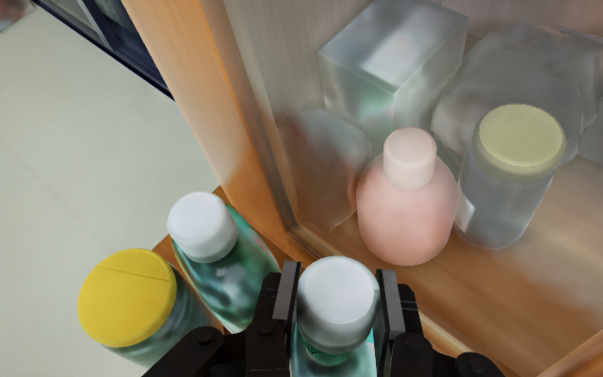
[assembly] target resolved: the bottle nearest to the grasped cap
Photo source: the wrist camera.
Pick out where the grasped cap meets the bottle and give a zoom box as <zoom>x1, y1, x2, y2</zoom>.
<zoom>270, 247, 400, 377</zoom>
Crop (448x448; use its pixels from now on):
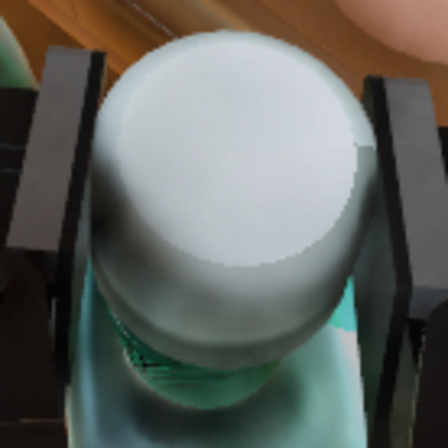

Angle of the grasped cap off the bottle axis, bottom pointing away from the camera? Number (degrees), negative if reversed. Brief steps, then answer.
Bottom at [220, 234]
20 mm back along its center line: [233, 165]
If it were straight, that would be at [204, 178]
The difference has a component of 5.0 px away from the camera
At about 9.11 px/mm, that's 5.0 / 9.11 = 0.5 mm
Its tail end leans asin(0.5 / 20) = 1° that way, so its bottom points toward the camera
So: -1

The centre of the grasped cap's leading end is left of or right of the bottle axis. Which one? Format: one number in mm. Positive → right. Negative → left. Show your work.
Bottom at [220, 234], bottle at [189, 275]
Gap along the axis ≈ 14.3 mm
Pushed straight on, it lands at [230, 269]
Its miss has a component of 40.9 px right
Scale that way ≈ 8.11 px/mm
Offset = 40.9 / 8.11 = 5.0 mm
So: 5.0

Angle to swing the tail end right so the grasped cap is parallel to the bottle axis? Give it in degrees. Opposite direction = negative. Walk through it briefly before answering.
Bottom at [220, 234]
20 mm back along its center line: [233, 165]
If it were straight, that would be at [204, 178]
The difference has a component of 32.5 px right
At about 9.4 px/mm, that's 32.5 / 9.4 = 3.5 mm
Its tail end leans asin(3.5 / 20) = 10° that way, so its bottom points left
So: -10
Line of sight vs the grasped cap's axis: 22°
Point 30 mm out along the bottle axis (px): [161, 198]
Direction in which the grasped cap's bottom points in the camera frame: [-0.02, 0.58, 0.81]
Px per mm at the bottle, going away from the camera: 8.1
